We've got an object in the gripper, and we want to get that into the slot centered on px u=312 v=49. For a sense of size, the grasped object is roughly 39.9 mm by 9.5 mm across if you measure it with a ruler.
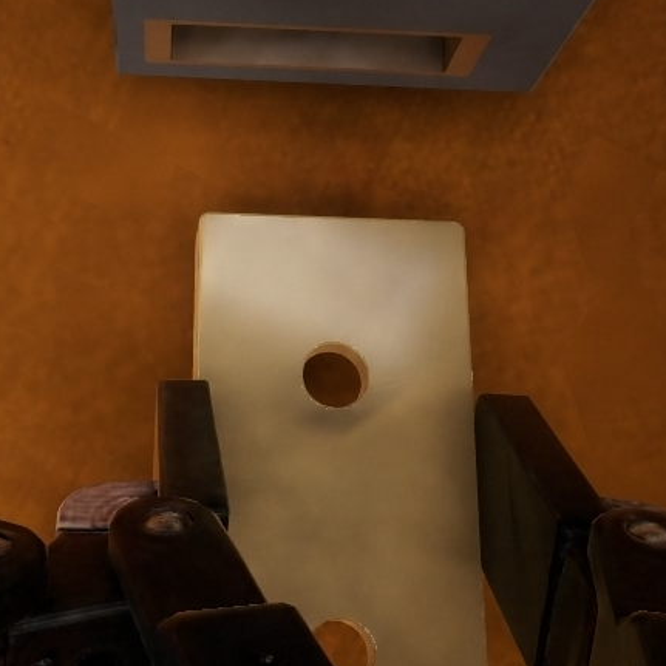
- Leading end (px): (327, 226)
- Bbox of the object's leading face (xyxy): [195, 210, 464, 242]
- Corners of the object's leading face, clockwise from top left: (199, 210), (464, 220), (448, 242), (195, 232)
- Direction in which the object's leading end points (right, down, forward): [0.02, -0.95, 0.30]
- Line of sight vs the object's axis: 69.3°
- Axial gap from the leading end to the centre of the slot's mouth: 21.7 mm
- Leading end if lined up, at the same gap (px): (311, 188)
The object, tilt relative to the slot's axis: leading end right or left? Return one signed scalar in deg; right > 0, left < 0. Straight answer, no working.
-1.0
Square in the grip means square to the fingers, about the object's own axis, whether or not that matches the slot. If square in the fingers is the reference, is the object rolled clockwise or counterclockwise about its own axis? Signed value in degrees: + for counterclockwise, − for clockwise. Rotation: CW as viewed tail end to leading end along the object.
+0.8
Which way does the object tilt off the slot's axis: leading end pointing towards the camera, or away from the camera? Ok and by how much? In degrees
Away, 1.1°
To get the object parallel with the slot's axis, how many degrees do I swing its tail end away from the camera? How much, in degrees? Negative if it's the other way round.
+1.1
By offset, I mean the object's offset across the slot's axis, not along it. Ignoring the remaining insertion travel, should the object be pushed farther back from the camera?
No.
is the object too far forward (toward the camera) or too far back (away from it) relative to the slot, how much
too far back, 16.3 mm
